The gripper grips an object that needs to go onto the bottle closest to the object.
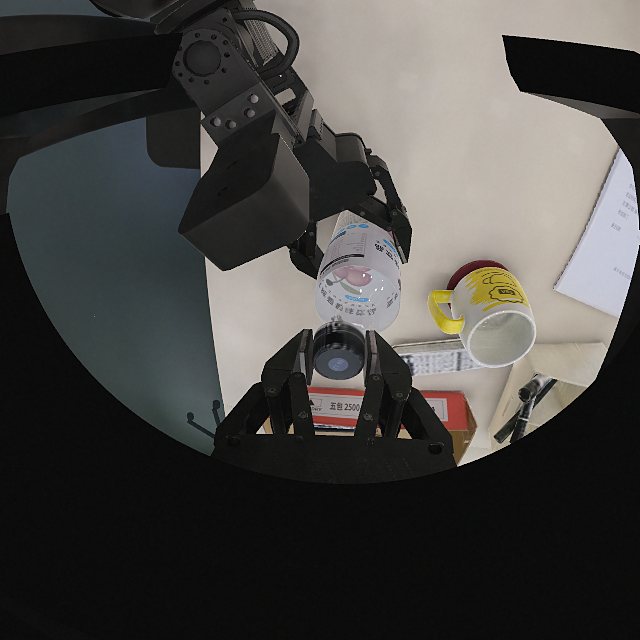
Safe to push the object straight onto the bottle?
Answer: Not yet. Swing the object's tail end 5.2° to the left, pivoting on its leading end. Move the object 0.7 cm to the right and 0.5 cm further from the camera. Then guide it straight on.
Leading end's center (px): (339, 340)
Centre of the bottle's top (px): (351, 337)
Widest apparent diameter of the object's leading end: 52 px
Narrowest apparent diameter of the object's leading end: 37 px
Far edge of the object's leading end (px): (336, 357)
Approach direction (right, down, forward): [0.16, -0.62, 0.77]
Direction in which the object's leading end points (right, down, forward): [0.08, -0.65, 0.76]
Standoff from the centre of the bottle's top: 0.9 cm
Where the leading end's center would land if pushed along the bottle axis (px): (341, 330)
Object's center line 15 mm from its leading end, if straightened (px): (336, 357)
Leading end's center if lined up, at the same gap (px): (350, 347)
